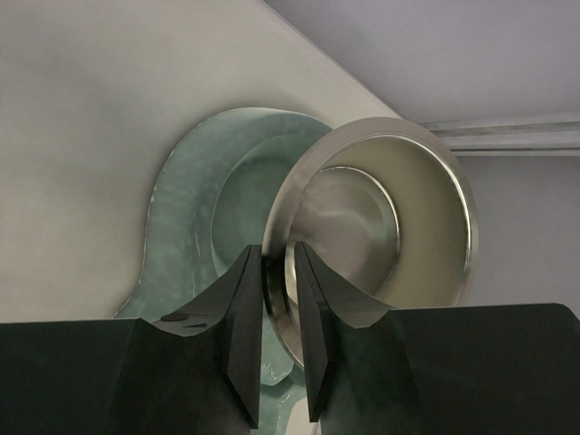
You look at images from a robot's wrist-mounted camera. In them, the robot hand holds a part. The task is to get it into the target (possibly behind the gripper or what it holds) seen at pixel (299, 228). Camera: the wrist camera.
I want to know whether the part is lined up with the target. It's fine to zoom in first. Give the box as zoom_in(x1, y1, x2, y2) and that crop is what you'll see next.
zoom_in(110, 50, 460, 400)
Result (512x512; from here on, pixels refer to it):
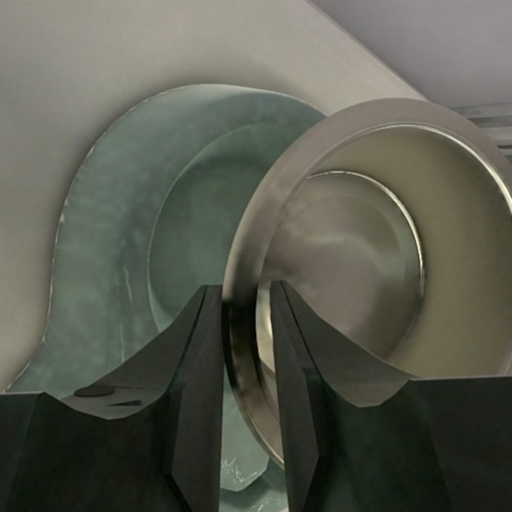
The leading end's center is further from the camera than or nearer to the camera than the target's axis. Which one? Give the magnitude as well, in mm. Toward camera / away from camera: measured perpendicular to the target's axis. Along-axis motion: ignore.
further, 9.6 mm
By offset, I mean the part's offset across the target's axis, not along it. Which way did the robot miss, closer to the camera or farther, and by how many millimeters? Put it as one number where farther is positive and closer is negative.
+9.6 mm
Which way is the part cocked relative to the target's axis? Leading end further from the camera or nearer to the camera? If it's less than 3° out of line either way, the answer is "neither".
further
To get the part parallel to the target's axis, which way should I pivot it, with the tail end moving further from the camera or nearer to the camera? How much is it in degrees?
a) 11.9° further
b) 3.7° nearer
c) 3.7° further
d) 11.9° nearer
a
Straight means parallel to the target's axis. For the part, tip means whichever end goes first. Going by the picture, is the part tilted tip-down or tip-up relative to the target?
tip-down
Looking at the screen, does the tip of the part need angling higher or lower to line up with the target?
Higher
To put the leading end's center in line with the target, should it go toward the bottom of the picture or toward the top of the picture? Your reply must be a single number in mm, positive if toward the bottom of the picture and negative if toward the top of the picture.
-1.5
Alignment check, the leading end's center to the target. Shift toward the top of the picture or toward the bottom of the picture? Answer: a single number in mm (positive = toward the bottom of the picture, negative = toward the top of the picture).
-1.5
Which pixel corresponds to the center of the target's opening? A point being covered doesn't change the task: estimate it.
(277, 261)
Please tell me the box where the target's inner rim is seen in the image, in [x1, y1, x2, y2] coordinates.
[147, 120, 370, 394]
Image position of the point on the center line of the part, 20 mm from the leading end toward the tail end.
(367, 291)
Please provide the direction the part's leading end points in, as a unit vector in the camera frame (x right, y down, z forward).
[-0.43, -0.07, 0.90]
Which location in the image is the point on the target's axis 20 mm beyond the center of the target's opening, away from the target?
(306, 270)
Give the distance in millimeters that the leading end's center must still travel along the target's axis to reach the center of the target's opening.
29.9 mm
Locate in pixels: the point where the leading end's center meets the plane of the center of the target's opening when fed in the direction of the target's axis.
(291, 269)
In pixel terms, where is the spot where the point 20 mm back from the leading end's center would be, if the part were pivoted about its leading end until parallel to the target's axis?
(374, 295)
